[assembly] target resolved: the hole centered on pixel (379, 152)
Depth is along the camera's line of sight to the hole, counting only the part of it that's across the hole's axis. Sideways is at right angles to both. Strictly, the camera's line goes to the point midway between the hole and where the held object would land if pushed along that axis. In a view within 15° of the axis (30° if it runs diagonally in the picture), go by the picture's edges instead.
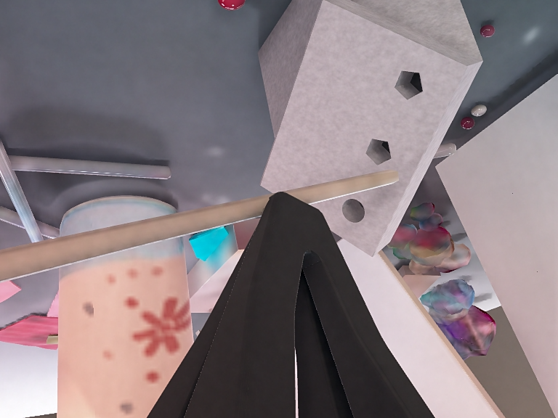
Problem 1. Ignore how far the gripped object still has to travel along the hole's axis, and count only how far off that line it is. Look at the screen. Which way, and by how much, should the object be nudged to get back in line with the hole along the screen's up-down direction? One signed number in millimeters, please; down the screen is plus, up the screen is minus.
-9.4 mm
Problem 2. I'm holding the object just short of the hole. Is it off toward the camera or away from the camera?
It's off toward the camera.
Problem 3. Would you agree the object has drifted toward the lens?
Yes
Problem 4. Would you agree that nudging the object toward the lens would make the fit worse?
Yes
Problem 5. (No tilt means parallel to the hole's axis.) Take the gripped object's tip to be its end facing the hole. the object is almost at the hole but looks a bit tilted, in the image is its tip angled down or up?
its tip is angled down.
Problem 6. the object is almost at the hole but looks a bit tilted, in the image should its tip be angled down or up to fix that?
its tip should be angled up.
